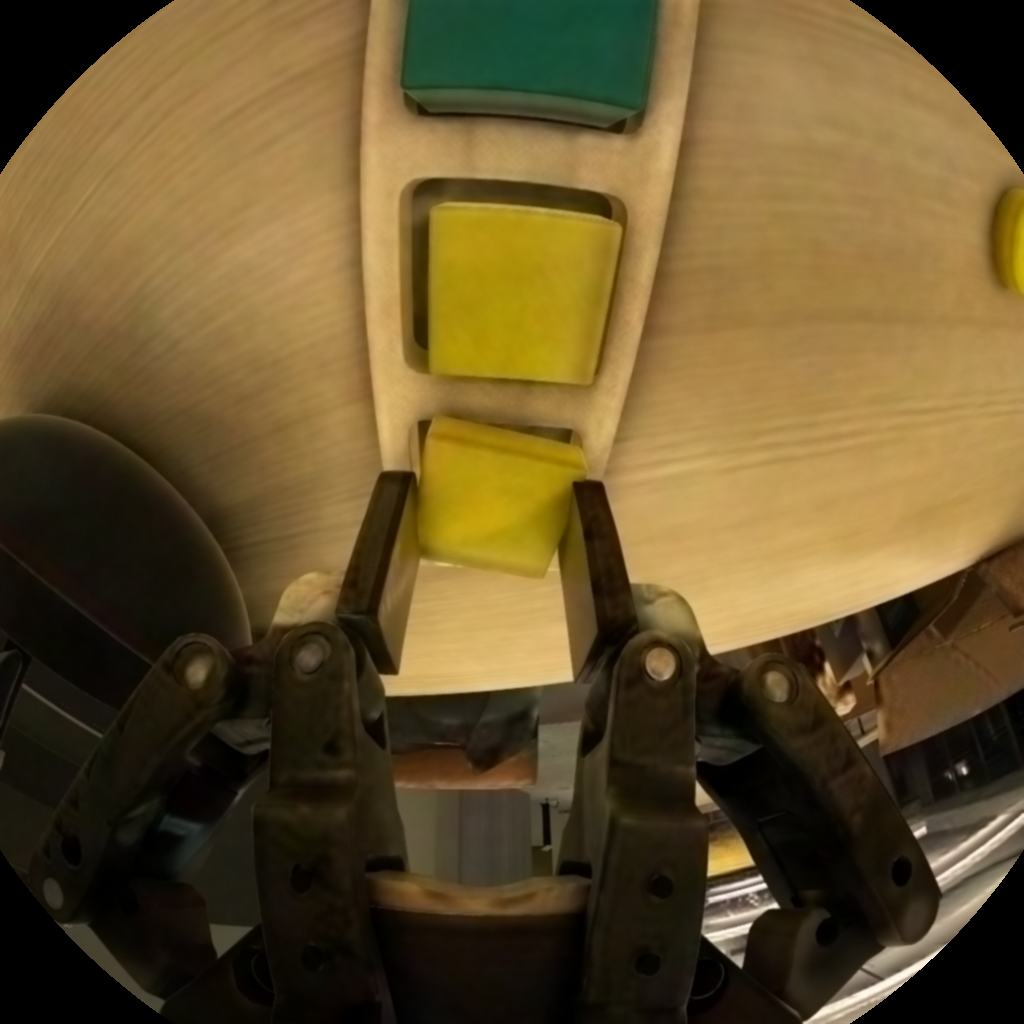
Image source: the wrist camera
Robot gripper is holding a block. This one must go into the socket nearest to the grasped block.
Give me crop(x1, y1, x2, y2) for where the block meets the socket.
crop(350, 250, 670, 570)
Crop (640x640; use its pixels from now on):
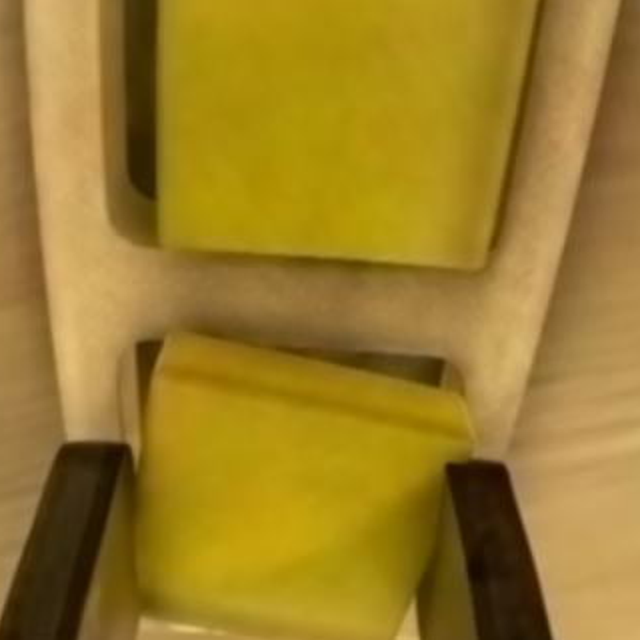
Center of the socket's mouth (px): [283, 481]
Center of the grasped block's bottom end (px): [286, 479]
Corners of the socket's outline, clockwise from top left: [113, 339], [471, 360], [416, 593], [136, 579]
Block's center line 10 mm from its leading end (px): [283, 531]
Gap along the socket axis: 5.0 mm
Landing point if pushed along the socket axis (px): [287, 451]
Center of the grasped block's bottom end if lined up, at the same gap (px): [282, 509]
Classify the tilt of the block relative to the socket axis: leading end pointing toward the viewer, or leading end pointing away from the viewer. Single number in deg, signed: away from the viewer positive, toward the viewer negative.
7.4
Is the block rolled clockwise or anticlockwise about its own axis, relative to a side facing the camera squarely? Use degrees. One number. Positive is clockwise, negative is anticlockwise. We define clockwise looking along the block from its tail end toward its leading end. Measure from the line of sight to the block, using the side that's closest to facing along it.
10.3
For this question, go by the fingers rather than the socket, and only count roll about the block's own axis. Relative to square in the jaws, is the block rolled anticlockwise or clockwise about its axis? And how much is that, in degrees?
11.1° clockwise
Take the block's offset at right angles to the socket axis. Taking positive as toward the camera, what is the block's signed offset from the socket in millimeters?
+4.8 mm
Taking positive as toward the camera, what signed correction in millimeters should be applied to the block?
-4.8 mm
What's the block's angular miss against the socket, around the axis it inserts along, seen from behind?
9.5 degrees clockwise
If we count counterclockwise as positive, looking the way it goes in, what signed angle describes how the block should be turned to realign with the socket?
9.5°
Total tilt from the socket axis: 7.4°
